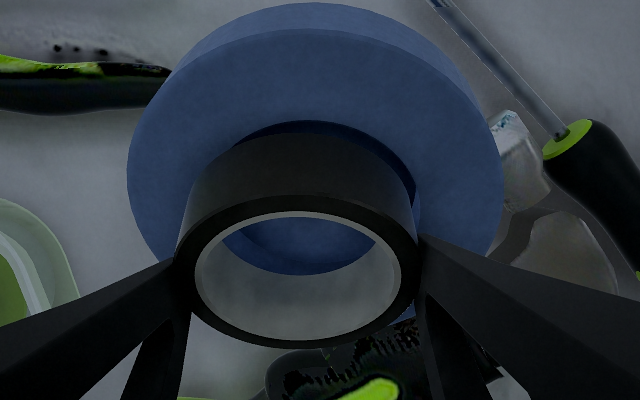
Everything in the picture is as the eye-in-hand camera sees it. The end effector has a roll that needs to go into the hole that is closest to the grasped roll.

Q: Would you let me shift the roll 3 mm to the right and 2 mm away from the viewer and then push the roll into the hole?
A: Not yet. Tilt the roll's back end 4.8 deg to the left and 6.3 deg toward the viewer, pivoting on its leading end. Then make that move, and slide it straight in.
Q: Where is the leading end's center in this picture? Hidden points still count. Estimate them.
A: (299, 221)
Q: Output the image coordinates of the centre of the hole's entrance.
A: (312, 215)
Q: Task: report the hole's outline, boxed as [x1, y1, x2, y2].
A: [207, 120, 419, 290]
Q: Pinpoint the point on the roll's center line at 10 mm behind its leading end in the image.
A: (299, 254)
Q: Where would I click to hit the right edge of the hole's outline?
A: (417, 228)
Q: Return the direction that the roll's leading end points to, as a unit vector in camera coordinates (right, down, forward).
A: [-0.02, -0.68, 0.73]
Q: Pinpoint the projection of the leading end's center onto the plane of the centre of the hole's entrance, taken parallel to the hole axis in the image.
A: (301, 206)
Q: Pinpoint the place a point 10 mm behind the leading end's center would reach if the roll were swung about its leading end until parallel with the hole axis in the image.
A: (295, 251)
